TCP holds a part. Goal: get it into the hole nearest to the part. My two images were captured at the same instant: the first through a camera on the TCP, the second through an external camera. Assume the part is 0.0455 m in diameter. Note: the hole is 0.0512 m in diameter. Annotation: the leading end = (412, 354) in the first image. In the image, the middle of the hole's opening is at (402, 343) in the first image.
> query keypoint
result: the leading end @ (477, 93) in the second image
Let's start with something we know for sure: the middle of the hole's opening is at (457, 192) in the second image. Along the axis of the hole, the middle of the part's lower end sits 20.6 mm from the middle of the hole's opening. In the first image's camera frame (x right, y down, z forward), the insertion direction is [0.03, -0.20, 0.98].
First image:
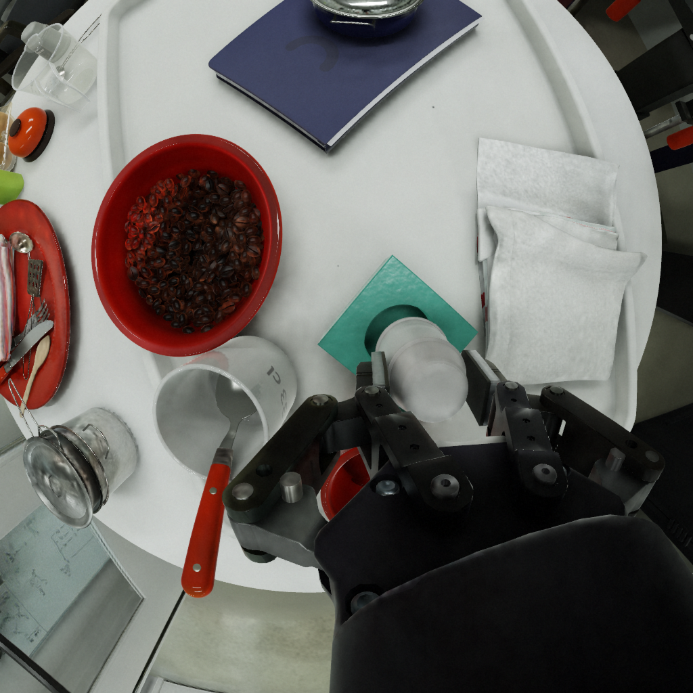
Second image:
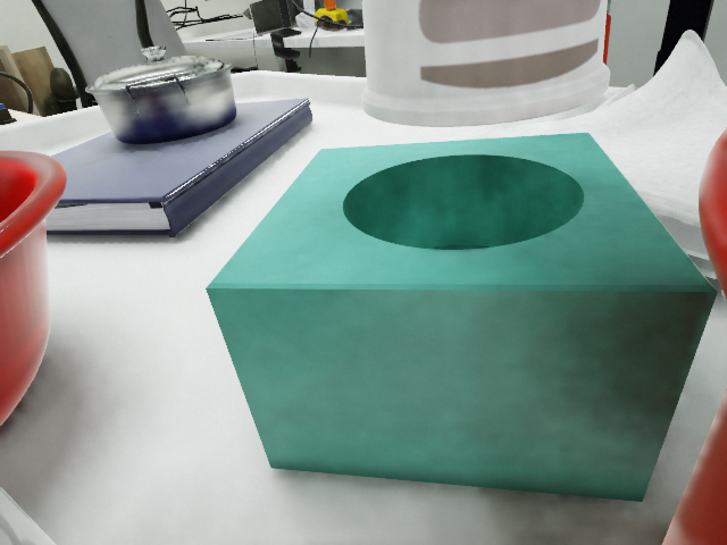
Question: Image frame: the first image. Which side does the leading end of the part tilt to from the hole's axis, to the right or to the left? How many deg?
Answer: right, 1°
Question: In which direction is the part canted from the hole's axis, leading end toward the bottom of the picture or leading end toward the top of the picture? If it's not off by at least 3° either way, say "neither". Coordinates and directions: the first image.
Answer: neither
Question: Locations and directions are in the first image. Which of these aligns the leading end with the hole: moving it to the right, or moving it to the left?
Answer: left
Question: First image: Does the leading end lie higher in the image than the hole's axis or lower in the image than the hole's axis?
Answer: lower
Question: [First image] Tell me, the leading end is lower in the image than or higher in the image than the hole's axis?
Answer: lower
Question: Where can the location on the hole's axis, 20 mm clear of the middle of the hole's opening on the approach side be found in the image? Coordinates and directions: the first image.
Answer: (407, 349)
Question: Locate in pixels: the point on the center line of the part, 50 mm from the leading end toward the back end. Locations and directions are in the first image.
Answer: (427, 378)
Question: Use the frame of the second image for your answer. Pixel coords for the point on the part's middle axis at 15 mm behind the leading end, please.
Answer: (478, 5)
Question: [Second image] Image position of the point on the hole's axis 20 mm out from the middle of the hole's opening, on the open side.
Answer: (456, 98)
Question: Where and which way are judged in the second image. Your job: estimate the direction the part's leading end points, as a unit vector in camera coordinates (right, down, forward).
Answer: [0.13, 0.84, 0.53]
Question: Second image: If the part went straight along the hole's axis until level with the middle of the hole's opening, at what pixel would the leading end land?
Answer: (476, 191)
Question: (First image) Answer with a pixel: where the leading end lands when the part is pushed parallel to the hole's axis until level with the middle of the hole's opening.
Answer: (407, 347)
